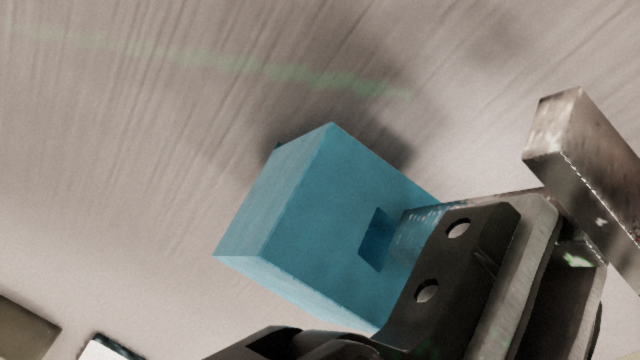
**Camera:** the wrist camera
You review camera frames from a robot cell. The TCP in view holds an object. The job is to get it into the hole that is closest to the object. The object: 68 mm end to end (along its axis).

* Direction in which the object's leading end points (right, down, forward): [-0.50, 0.14, 0.86]

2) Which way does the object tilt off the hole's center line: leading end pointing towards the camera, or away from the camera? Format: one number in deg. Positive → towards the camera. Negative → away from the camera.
+4
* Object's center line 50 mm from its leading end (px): (563, 226)
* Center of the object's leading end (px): (404, 239)

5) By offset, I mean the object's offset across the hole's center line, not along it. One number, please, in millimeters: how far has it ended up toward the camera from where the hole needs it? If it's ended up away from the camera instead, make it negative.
-5.1 mm

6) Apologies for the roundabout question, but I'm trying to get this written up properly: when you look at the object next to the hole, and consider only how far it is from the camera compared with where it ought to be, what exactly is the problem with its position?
It's too far from the camera
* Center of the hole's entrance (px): (378, 239)
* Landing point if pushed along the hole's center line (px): (393, 239)

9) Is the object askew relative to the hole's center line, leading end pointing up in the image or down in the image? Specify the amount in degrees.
Down, 1°
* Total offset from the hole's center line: 5.1 mm
